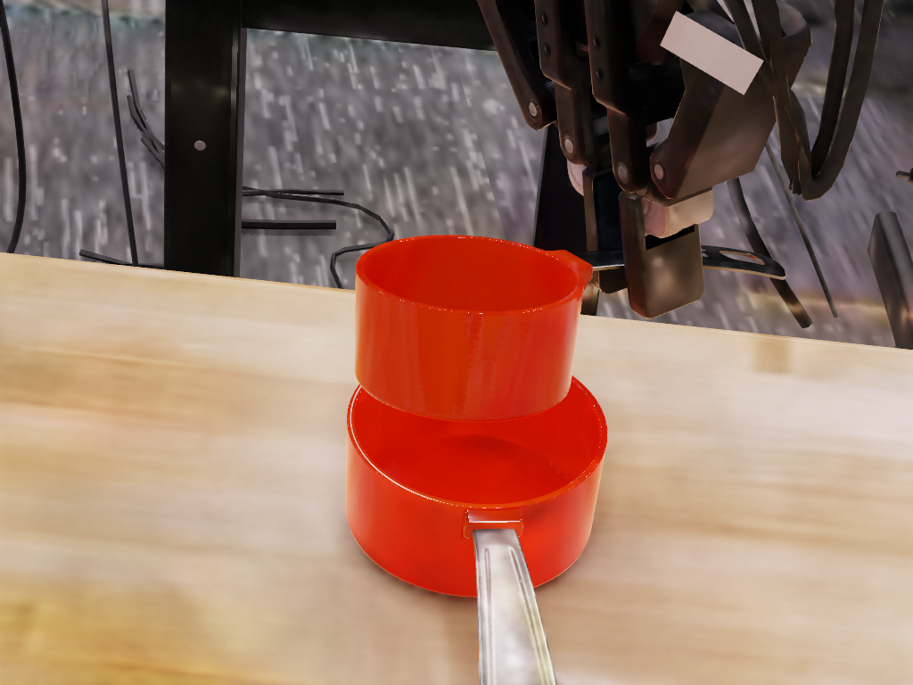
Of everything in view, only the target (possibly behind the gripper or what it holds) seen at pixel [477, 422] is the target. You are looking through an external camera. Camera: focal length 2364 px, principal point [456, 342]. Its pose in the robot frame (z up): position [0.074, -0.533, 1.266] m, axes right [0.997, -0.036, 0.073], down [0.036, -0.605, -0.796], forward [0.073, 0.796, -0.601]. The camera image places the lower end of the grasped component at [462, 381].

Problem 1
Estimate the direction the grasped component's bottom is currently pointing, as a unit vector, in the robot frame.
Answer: [-0.01, -0.27, -0.96]
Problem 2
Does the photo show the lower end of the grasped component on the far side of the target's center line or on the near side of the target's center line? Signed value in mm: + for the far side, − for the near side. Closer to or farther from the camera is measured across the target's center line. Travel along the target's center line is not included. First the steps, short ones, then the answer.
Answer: Bottom at [462, 381], target at [477, 422]
Gap along the axis ≈ 11.0 mm
Pushed straight in, it lands at [459, 412]
Its miss has a component of 7.7 px to the far side
Scale that way ≈ 2.25 px/mm
Offset = 7.7 / 2.25 = 3.4 mm
So: +3.4
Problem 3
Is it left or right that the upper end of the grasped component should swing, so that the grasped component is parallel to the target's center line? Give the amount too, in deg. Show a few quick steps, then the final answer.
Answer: Bottom at [462, 381]
30 mm back along its center line: [469, 280]
If it were straight, that would be at [470, 294]
The difference has a component of 2.4 px left
At about 3.7 px/mm, that's 2.4 / 3.7 = 0.6 mm
Its upper end leans asin(0.6 / 30) = 1° that way, so its bottom points right
So: 1° right
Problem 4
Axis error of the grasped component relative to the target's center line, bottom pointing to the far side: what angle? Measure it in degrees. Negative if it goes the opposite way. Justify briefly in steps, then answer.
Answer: Bottom at [462, 381]
30 mm back along its center line: [469, 280]
If it were straight, that would be at [470, 294]
The difference has a component of 17.2 px to the far side
At about 2.16 px/mm, that's 17.2 / 2.16 = 8.0 mm
Its upper end leans asin(8.0 / 30) = 15° that way, so its bottom points to the near side
So: -15
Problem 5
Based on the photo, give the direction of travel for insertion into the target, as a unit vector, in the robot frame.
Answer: [0.00, 0.00, -1.00]
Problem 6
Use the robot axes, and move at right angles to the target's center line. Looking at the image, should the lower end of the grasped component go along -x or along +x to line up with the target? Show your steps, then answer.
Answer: Move right ≈ 5.4 mm, along [0.99, -0.10, 0.00]
Move to the far side ≈ -3.4 mm, along [0.10, 0.99, 0.00]
x: 5.4 × 0.99 + -3.4 × 0.1 = 5.0 mm
So: +x
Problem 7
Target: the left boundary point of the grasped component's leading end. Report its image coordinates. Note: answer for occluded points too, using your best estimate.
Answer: [355, 373]
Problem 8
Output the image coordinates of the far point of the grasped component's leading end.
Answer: [467, 342]
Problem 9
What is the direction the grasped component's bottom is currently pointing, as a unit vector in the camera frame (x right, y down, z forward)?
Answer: [-0.07, 0.93, 0.37]
